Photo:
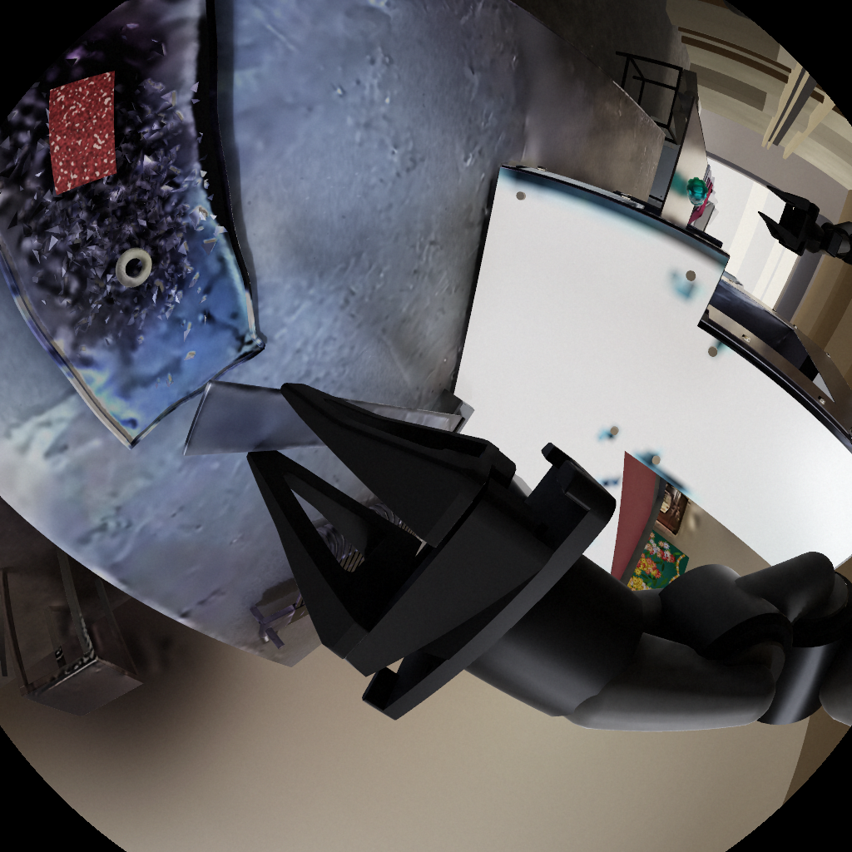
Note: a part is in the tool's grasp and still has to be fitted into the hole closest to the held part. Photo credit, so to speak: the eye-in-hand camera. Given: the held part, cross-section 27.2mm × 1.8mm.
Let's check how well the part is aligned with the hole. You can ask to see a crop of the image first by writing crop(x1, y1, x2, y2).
crop(420, 380, 520, 480)
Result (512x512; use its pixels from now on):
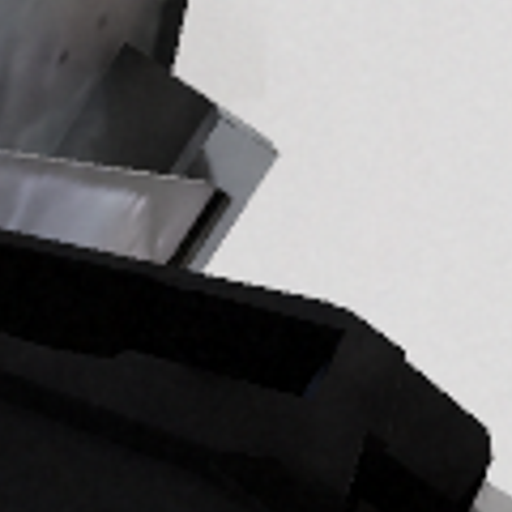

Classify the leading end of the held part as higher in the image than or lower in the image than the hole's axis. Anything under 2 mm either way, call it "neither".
higher

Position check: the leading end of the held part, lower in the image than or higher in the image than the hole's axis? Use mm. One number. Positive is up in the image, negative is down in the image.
3.3

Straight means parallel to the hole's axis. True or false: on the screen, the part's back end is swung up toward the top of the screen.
True

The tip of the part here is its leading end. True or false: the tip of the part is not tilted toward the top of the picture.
True

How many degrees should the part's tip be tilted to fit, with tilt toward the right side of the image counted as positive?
-17°

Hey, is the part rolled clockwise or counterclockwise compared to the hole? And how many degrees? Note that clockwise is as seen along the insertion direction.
clockwise, 1 degree

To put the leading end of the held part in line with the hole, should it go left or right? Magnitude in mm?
right, 0.2 mm

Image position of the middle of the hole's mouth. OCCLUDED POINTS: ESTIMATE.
(178, 254)

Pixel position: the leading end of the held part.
(177, 238)

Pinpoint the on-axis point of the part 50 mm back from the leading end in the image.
(106, 236)

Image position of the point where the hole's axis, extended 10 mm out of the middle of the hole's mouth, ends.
(180, 262)

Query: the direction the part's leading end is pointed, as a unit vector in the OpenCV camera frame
[0.33, 0.01, 0.94]

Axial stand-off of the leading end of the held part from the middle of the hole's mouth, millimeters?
Unclear from nearly end-on: about 0 to 10 mm. A look from the side would settle it.

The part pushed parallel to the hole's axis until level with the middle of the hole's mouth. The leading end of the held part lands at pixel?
(177, 238)
